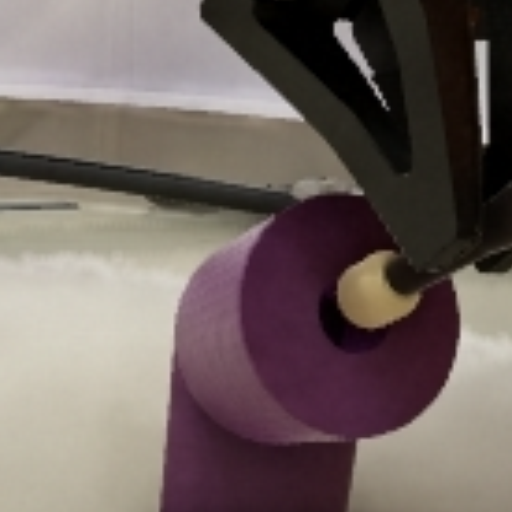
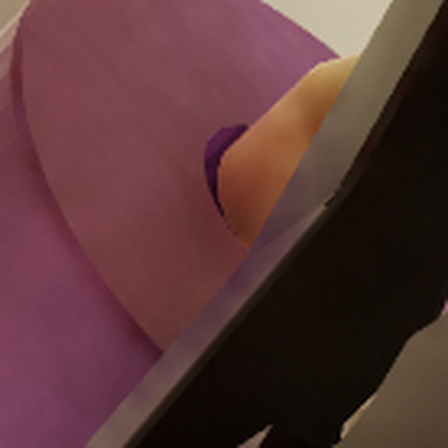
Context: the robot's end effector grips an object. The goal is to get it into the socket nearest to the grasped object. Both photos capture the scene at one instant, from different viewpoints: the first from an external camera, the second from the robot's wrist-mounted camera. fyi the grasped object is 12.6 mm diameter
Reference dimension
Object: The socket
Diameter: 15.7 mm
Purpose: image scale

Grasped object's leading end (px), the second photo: (277, 223)
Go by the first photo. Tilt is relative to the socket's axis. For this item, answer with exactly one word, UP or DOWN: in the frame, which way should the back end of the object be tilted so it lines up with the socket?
DOWN
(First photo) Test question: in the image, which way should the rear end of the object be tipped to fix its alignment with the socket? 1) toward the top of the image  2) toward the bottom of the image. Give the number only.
2
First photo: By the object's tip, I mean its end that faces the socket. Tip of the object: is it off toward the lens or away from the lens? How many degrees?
Toward the lens, 3.7°
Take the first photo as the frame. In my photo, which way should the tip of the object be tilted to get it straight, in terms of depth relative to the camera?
Away from the camera
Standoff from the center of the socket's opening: 0.5 mm
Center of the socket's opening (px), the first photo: (355, 313)
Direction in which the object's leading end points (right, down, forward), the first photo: [-0.24, 0.13, 0.96]
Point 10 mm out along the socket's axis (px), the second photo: (377, 127)
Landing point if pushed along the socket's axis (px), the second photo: (273, 227)
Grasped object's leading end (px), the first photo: (362, 298)
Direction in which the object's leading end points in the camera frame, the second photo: [-0.63, 0.61, 0.49]
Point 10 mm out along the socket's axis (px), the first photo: (379, 305)
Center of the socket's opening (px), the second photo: (289, 211)
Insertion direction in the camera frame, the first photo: [-0.21, 0.02, 0.98]
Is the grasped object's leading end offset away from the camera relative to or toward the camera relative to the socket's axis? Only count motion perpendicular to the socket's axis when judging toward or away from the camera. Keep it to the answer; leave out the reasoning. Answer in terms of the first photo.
Away
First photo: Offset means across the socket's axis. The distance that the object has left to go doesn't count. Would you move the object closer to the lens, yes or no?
Yes
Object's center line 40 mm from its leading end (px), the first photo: (476, 236)
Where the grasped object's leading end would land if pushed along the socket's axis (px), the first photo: (361, 299)
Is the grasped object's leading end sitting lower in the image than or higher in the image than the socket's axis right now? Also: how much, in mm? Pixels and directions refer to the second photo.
0.0 mm
